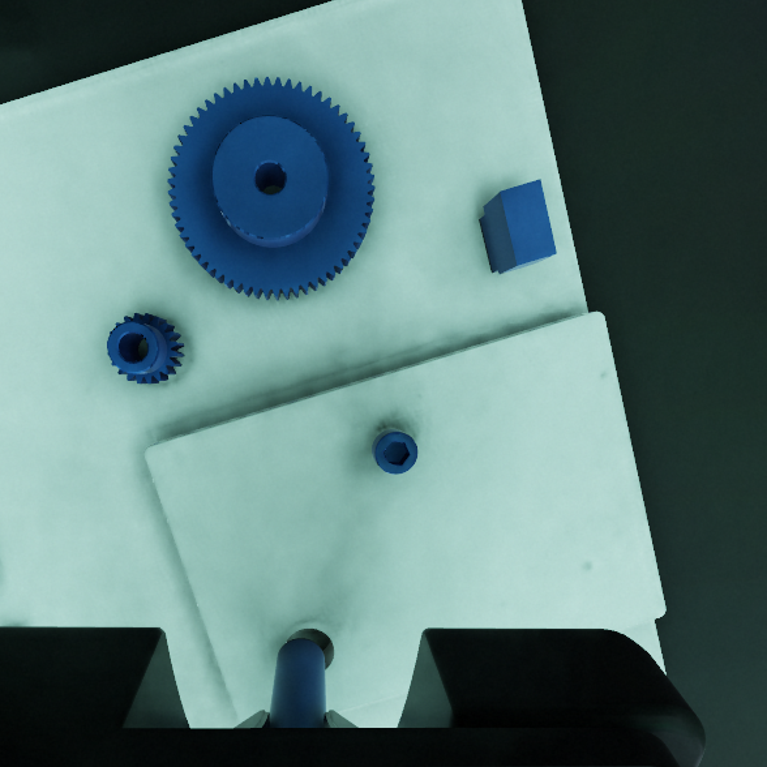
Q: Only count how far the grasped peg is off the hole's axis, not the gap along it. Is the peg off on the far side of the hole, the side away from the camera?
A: Yes
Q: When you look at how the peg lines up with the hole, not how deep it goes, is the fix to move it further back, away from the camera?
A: No
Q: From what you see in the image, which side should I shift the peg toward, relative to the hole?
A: The right
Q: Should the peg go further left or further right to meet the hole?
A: right
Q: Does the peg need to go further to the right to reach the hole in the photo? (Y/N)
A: Y
